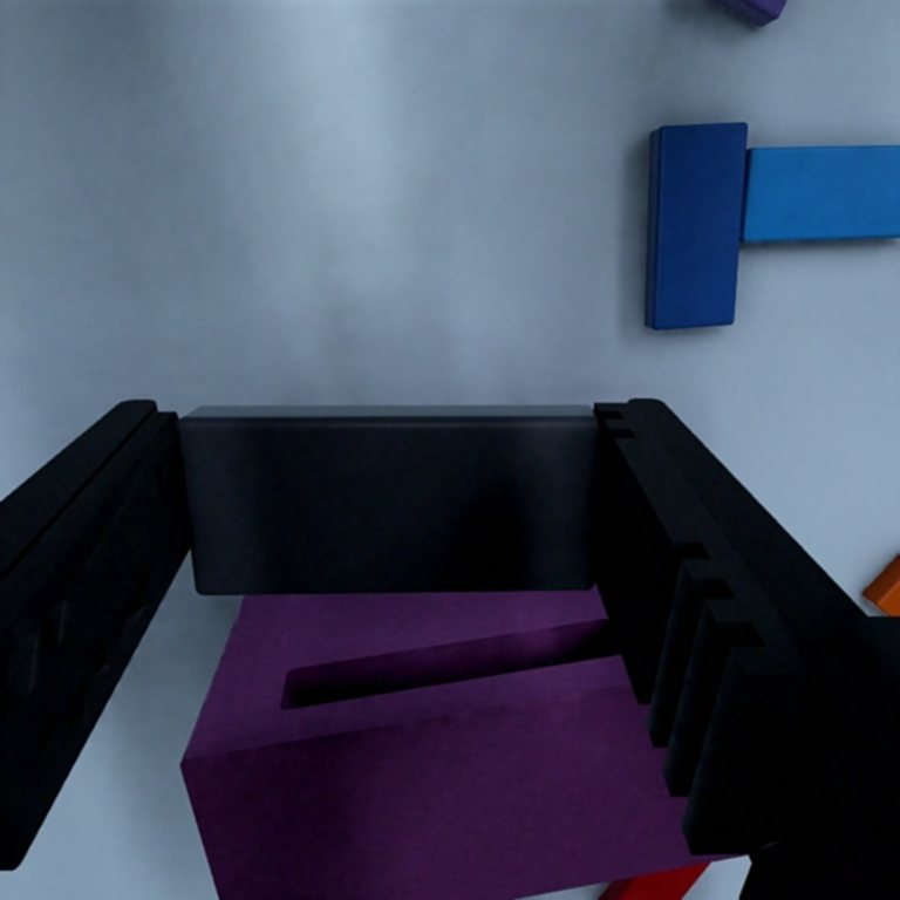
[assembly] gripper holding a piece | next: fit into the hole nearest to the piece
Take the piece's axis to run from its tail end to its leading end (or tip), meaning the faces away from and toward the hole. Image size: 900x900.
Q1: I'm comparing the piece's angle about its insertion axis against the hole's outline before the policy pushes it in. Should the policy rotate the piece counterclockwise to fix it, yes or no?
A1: Yes.
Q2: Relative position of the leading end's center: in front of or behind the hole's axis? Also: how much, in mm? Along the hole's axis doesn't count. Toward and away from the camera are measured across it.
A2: 7.5 mm in front
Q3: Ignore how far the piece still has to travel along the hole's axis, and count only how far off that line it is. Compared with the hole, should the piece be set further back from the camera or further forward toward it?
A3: Further back
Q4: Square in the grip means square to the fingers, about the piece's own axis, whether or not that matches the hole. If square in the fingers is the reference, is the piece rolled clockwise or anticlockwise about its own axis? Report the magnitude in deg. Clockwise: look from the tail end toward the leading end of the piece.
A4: 0°
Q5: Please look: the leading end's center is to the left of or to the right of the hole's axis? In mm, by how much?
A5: 5.3 mm left
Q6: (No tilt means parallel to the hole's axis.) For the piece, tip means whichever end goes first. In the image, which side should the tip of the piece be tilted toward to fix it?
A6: Right
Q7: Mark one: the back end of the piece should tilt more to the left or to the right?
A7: left
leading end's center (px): (398, 581)
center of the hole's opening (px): (454, 661)
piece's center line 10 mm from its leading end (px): (396, 497)
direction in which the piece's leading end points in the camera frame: [-0.01, 0.96, 0.29]
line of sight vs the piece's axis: 62°
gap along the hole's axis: 16.8 mm
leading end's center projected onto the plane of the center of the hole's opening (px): (417, 706)
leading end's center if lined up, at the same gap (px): (439, 545)
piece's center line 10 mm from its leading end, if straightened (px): (385, 498)
